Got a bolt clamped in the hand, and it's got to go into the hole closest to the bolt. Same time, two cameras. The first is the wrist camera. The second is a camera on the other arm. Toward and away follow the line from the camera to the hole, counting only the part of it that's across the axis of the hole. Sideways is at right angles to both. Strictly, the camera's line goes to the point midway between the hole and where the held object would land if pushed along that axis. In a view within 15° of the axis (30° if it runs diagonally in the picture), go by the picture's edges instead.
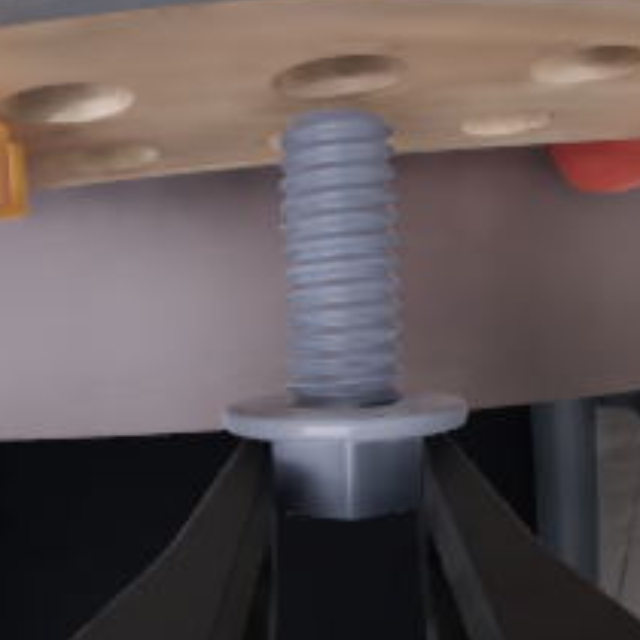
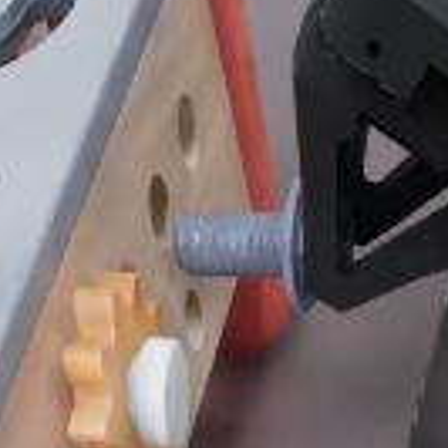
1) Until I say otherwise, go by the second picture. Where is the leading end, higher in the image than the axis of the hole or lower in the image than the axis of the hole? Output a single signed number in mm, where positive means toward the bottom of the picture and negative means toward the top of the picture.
7.7
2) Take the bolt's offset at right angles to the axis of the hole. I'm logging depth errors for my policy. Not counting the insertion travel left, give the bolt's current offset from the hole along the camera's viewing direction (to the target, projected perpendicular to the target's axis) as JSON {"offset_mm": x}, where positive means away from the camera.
{"offset_mm": 6.0}
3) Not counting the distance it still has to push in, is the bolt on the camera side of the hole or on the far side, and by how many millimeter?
On the far side, 6.0 mm.
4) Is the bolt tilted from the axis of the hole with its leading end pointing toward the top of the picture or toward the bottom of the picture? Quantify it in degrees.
up, 3°
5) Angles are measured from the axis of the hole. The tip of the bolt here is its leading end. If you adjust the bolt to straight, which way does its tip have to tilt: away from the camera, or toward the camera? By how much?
Toward the camera, 4 degrees
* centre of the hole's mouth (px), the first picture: [339, 76]
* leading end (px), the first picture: [339, 120]
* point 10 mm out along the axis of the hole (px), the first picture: [349, 153]
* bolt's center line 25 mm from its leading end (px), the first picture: [345, 302]
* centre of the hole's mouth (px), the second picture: [161, 212]
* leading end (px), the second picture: [182, 243]
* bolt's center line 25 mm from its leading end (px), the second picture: [257, 243]
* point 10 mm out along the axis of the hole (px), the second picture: [192, 209]
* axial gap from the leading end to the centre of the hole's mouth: 3.3 mm
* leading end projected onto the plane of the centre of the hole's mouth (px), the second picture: [172, 243]
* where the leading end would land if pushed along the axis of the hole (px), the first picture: [336, 97]
